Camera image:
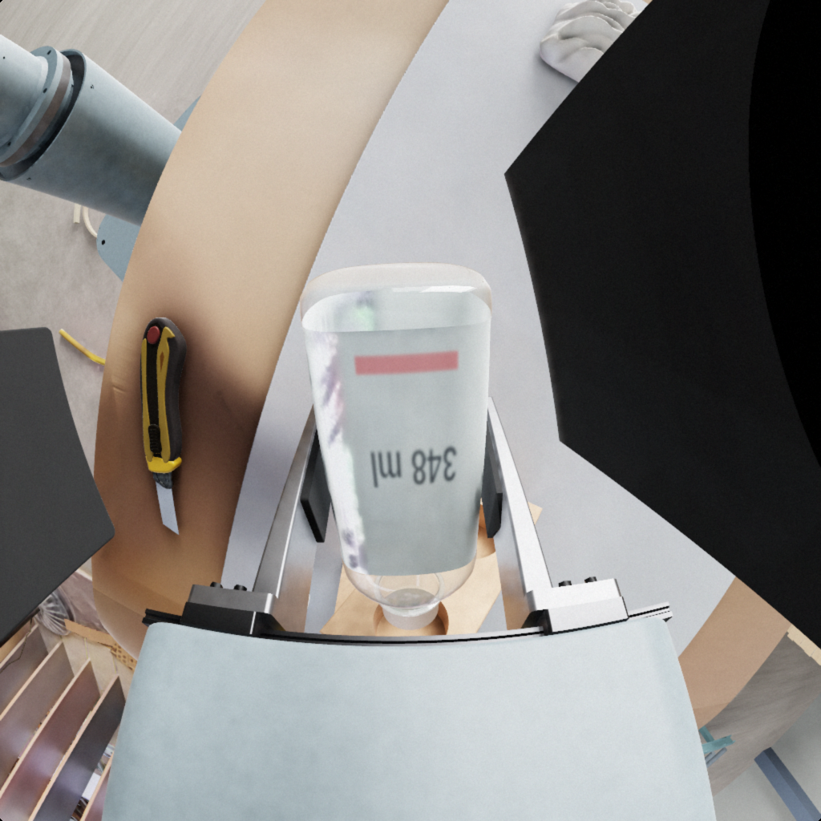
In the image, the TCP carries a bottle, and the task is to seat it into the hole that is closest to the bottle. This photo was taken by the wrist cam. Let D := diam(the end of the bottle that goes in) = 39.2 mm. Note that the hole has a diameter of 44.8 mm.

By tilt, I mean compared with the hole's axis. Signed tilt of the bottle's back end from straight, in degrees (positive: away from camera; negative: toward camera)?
+14°
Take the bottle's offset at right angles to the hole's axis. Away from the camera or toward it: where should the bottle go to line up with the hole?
Toward it
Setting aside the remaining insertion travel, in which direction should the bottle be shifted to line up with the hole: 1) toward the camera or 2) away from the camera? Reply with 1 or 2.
1
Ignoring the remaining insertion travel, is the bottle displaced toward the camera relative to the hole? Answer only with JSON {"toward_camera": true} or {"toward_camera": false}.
{"toward_camera": false}
